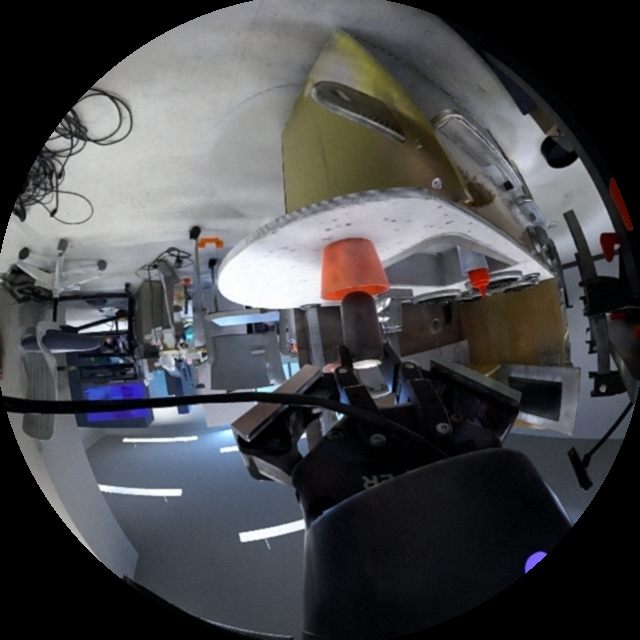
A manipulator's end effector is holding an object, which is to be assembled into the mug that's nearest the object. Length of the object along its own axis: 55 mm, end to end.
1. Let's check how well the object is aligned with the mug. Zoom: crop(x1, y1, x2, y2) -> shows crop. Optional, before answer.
crop(290, 240, 430, 380)
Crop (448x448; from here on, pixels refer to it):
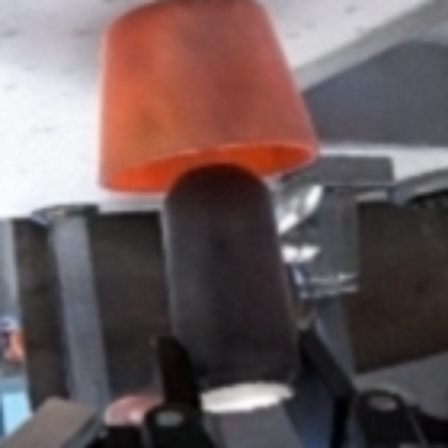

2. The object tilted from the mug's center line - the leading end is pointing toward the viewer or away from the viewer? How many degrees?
away, 22 degrees

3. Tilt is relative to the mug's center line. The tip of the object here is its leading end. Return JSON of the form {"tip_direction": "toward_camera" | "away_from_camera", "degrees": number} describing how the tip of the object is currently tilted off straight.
{"tip_direction": "away_from_camera", "degrees": 22}

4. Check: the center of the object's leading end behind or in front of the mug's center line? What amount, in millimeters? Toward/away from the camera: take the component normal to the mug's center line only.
Unclear from this view: somewhere between 8.0 mm in front and 10.0 mm behind. I'd look again from closer, or from another side.
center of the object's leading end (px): (214, 189)
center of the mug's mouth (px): (209, 171)
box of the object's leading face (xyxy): [166, 161, 262, 214]
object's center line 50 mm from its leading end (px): (240, 379)
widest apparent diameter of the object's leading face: 97 px
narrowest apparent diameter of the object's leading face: 51 px
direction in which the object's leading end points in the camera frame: [-0.05, -0.89, 0.46]
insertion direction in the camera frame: [-0.12, -0.99, 0.09]
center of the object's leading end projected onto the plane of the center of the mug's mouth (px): (212, 171)
